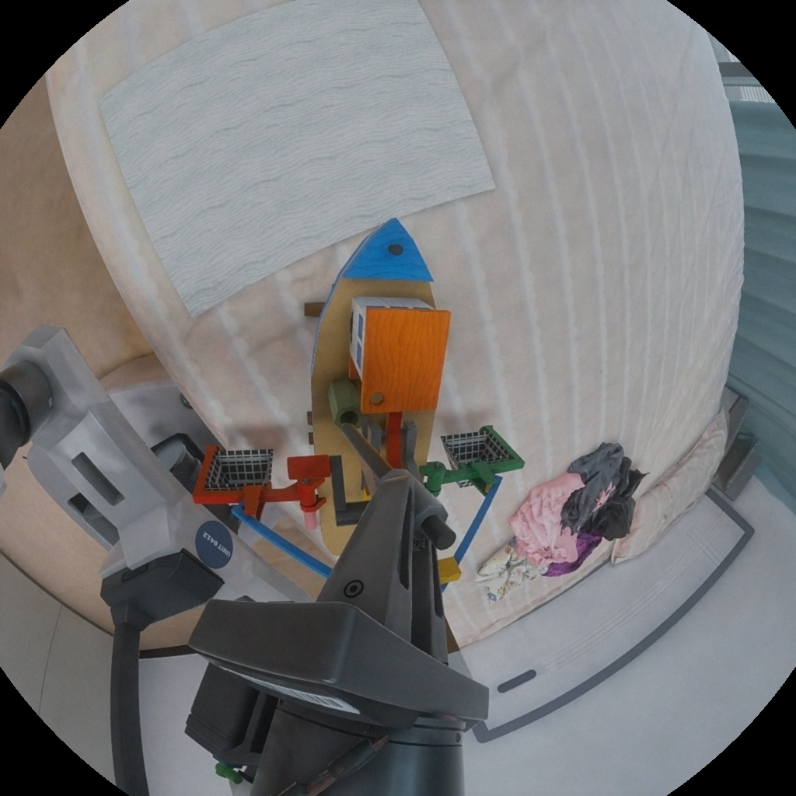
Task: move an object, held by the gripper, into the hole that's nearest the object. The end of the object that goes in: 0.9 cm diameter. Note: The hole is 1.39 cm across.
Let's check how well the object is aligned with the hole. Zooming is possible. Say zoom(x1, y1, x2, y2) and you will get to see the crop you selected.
zoom(280, 370, 380, 470)
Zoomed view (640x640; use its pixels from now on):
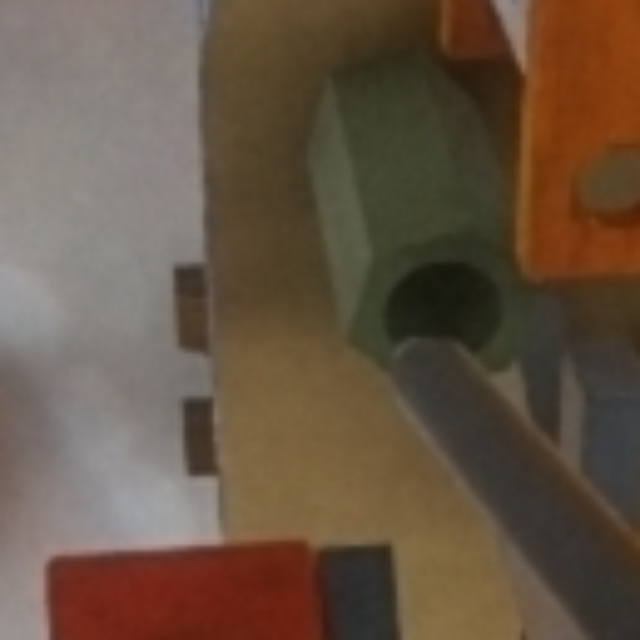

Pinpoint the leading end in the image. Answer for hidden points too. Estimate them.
(414, 355)

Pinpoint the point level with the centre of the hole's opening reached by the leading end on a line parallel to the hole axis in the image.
(396, 284)

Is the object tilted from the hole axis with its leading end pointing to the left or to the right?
left

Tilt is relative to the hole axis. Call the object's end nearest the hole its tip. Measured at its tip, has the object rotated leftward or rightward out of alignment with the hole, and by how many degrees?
Leftward, 11.4°

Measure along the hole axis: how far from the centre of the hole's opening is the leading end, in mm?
14.9 mm

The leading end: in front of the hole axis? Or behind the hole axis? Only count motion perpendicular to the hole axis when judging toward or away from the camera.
in front

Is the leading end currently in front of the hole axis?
yes

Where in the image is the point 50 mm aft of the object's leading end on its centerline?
(583, 555)

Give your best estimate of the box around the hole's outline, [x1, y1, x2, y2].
[383, 261, 503, 364]

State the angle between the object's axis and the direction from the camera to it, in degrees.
26.9 degrees

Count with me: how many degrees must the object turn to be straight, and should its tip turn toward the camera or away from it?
8.6 degrees, toward the camera.

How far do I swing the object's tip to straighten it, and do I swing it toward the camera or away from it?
8.6°, toward the camera

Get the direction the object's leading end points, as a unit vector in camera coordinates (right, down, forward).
[-0.43, -0.27, 0.86]

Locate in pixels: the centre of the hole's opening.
(443, 313)

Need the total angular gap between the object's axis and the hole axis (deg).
14.3 degrees

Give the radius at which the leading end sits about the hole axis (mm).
7.0 mm
